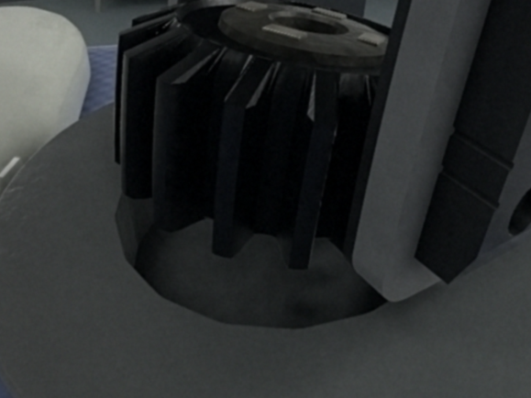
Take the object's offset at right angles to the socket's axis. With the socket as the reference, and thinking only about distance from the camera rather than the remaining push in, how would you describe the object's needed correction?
Closer to the camera
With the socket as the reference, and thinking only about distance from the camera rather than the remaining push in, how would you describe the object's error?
Further from the camera than the target
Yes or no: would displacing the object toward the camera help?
Yes
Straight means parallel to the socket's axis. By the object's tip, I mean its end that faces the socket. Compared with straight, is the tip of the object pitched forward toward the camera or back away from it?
The tip is pitched forward toward the camera.
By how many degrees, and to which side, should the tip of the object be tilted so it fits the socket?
7° to the right
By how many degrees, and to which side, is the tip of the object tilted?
7° to the left
